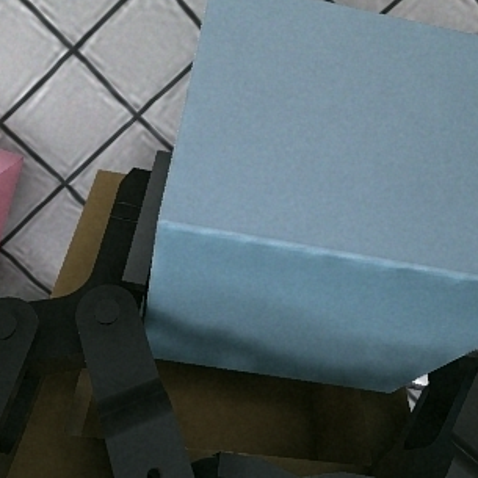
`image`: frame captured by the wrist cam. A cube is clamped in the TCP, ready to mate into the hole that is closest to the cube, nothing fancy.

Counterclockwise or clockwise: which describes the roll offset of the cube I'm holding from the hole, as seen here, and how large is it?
Clockwise, 2°.

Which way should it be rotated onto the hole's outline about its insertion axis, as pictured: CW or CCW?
CCW

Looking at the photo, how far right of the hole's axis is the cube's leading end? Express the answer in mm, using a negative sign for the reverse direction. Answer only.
+7

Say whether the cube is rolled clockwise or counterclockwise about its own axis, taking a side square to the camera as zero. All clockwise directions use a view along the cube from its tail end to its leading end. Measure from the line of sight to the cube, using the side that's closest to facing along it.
Counterclockwise

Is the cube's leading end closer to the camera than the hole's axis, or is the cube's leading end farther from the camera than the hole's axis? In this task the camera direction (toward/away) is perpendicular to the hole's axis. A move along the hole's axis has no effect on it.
Farther

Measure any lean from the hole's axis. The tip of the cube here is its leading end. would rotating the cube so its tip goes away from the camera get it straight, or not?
no

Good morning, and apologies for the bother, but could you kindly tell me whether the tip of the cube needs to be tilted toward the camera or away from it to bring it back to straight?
Toward
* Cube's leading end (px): [273, 261]
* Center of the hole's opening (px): [228, 315]
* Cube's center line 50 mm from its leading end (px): [325, 167]
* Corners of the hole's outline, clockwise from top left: [126, 206], [334, 239], [373, 468], [62, 434]
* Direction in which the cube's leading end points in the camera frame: [-0.18, 0.58, 0.79]
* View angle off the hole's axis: 35°
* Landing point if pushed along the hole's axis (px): [267, 277]
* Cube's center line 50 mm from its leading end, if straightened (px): [322, 136]
